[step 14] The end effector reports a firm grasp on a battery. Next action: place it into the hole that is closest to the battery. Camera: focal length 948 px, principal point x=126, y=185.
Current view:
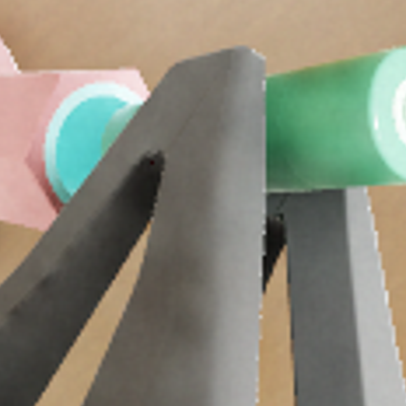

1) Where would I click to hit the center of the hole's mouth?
x=104, y=151

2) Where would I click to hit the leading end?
x=138, y=152

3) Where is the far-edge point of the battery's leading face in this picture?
x=177, y=156

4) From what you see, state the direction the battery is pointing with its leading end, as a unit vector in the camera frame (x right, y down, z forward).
[-0.57, 0.05, 0.82]

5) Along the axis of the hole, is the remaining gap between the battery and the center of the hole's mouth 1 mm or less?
No

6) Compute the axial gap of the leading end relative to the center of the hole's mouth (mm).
5.1 mm

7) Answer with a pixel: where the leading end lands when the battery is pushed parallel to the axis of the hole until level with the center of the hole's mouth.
x=118, y=151

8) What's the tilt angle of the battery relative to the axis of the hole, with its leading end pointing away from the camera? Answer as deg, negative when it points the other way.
+1

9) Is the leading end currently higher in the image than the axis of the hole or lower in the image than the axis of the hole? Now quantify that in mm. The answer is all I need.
Higher, 0.3 mm

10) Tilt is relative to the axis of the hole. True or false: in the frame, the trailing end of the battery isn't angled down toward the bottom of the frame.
True

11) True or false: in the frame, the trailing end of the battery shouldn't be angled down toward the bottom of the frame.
False

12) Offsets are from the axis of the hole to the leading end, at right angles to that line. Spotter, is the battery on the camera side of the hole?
No

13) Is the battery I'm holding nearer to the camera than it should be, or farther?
It's farther than it should be.
